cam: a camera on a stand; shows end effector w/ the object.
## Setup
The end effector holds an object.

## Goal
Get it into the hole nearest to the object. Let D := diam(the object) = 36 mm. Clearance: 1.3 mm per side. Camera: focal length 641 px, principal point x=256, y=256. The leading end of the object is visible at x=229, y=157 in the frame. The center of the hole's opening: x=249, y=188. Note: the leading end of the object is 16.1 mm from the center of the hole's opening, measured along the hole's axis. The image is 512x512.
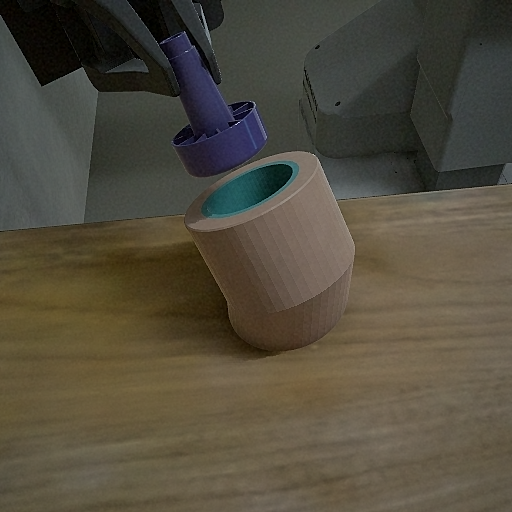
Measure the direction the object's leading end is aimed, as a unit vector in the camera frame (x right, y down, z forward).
[0.40, 0.80, 0.44]

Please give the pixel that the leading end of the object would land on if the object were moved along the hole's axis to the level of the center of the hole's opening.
x=246, y=191

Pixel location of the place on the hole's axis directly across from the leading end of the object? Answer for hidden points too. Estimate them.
x=232, y=154

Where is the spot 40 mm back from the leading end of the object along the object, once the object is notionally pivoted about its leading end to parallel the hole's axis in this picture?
x=183, y=63

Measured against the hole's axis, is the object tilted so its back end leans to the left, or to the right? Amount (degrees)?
right, 1 deg

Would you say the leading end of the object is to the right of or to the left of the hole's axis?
left

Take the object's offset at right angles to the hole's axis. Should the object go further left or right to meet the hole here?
right

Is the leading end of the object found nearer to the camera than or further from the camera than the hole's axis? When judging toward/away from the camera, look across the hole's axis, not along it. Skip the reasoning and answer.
nearer
